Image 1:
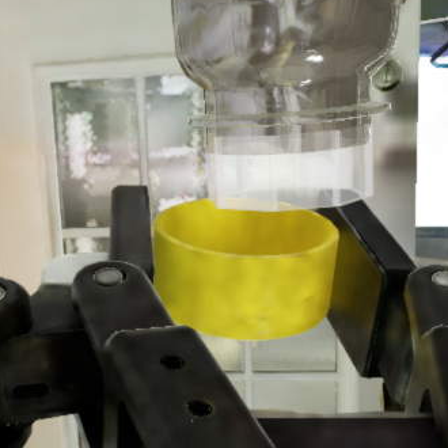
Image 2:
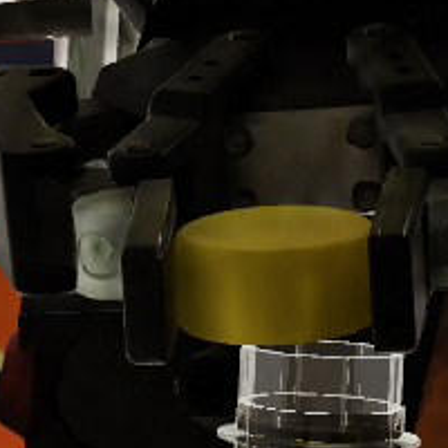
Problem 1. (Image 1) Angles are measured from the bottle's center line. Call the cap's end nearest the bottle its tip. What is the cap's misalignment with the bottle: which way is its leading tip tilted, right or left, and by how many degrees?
Right, 6.1 degrees

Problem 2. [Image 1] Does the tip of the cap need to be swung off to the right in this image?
No.

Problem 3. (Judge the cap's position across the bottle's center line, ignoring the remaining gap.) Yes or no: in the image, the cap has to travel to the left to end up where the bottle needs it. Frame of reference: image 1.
No

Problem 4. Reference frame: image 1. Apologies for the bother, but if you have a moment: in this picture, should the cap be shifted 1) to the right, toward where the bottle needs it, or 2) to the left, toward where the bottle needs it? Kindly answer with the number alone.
1

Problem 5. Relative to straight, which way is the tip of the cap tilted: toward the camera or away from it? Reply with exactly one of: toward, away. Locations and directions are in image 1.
toward
